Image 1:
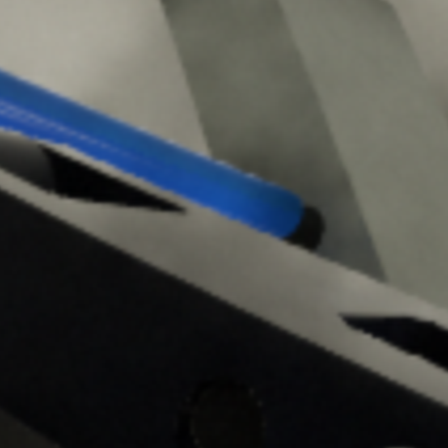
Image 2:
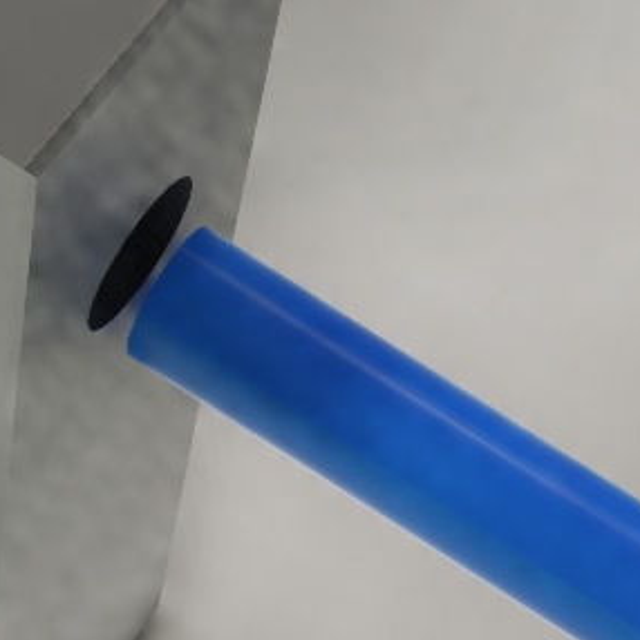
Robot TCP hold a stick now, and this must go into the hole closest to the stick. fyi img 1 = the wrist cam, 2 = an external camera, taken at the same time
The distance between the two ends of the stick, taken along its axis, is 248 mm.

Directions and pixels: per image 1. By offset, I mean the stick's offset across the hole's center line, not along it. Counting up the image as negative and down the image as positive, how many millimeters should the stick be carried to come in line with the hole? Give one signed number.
+2 mm
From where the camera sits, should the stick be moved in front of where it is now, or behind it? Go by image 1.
in front
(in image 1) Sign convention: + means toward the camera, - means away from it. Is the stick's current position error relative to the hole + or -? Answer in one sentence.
The error is -.
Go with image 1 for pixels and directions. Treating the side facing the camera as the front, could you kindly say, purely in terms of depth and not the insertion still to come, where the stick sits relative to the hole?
Behind it
